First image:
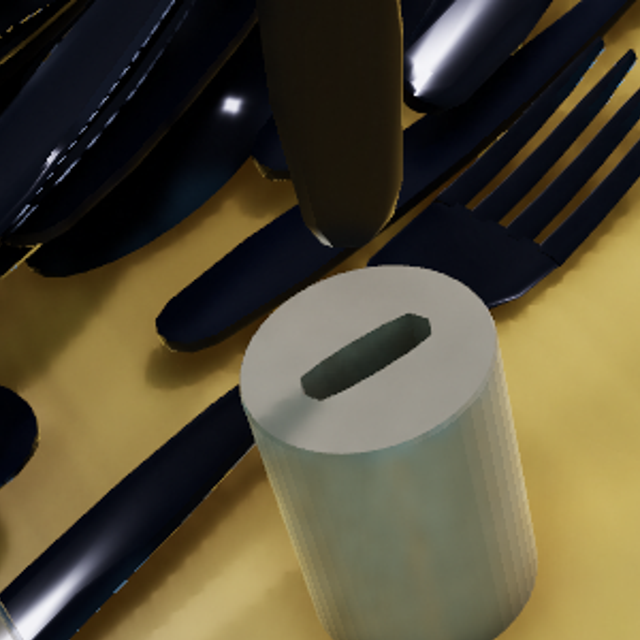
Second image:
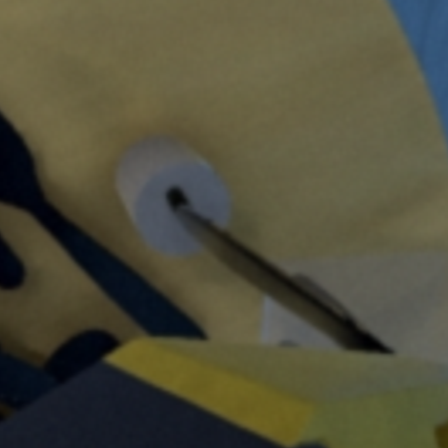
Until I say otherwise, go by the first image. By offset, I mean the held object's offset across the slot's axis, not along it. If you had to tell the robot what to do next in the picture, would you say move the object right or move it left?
I'd say move it left.

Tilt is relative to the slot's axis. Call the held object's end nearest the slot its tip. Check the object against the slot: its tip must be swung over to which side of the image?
Right

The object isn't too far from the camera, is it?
Yes, it is.

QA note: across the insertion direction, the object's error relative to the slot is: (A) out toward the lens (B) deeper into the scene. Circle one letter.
B

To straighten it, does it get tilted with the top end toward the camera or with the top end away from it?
Top away

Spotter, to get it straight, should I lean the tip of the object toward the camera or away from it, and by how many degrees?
Toward the camera, 6°
